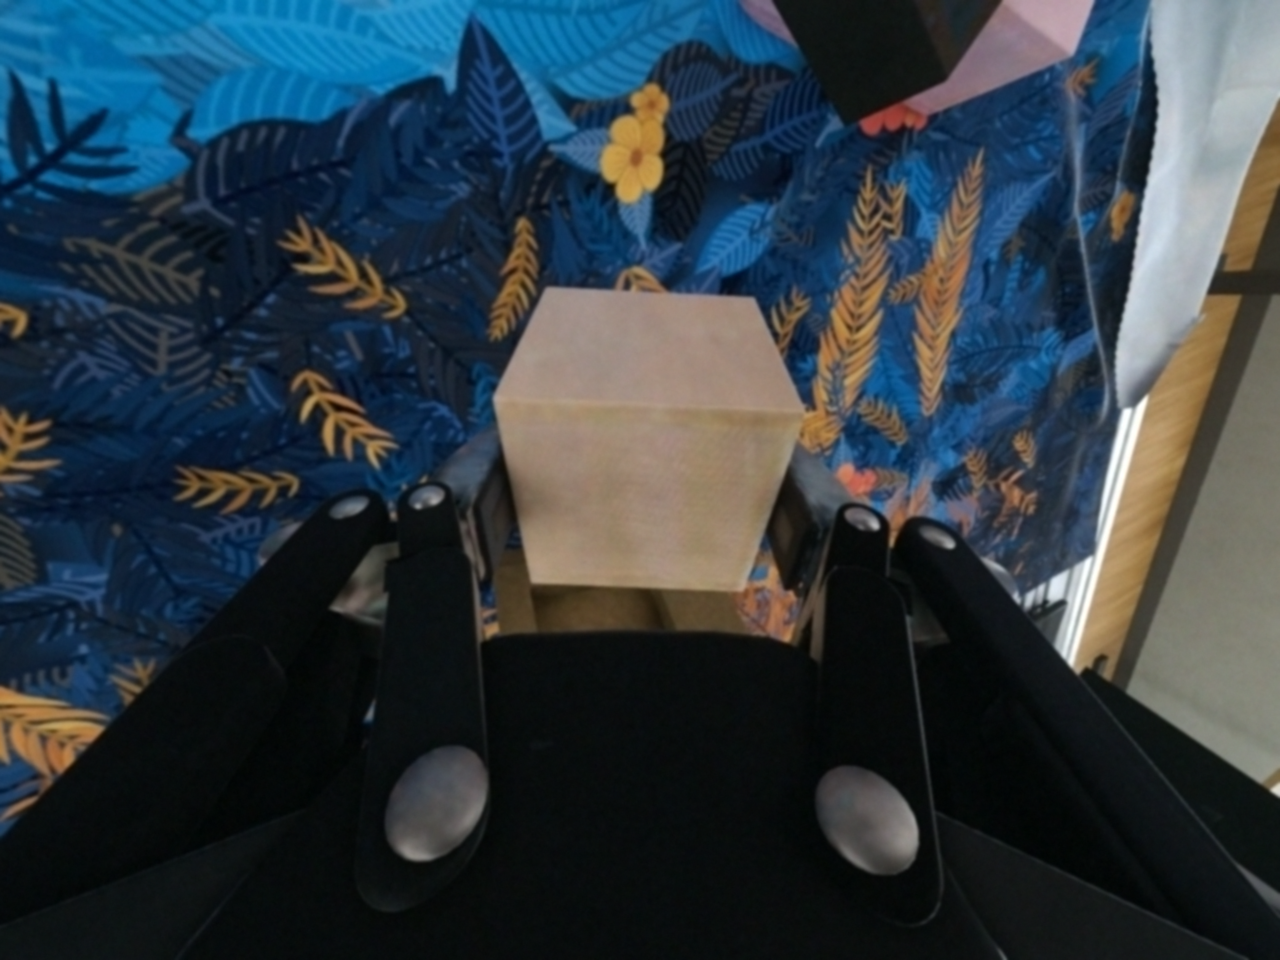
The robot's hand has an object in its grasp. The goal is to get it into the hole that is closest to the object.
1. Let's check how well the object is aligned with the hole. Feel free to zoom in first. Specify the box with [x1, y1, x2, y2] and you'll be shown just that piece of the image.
[270, 60, 970, 760]
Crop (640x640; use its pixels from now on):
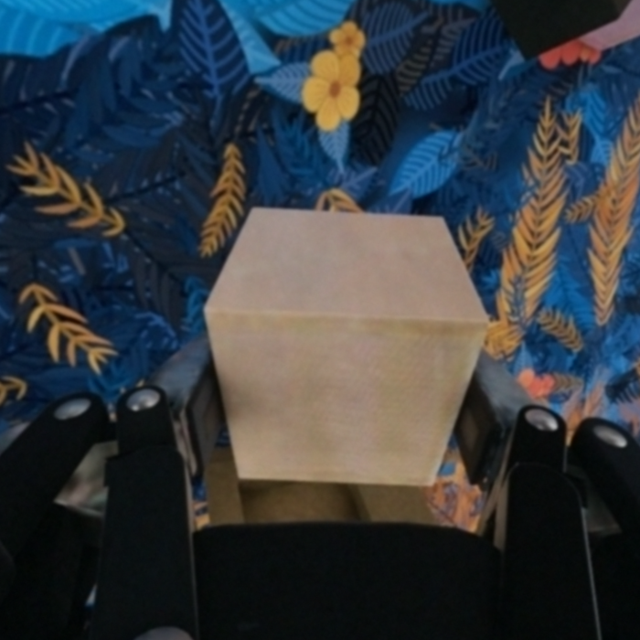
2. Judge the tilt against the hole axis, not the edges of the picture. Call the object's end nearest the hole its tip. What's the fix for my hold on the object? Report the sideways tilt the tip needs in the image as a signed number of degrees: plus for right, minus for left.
-7°
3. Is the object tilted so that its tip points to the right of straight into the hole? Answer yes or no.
yes
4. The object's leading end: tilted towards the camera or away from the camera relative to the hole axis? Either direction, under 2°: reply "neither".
neither
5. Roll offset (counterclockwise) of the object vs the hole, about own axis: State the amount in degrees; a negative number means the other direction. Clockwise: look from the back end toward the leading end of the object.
-20
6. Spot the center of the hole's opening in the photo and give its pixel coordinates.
(310, 522)
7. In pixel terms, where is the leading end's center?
(337, 413)
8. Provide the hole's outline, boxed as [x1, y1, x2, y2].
[236, 461, 390, 605]
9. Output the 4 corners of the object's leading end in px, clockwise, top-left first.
(266, 358), (411, 364), (433, 487), (238, 479)
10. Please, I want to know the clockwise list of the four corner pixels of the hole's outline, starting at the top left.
(236, 482), (347, 461), (390, 566), (259, 605)
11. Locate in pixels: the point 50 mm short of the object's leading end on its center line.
(345, 287)
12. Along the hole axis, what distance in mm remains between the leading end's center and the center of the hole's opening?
81.8 mm
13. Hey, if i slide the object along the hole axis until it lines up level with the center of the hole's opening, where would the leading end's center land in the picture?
(311, 521)
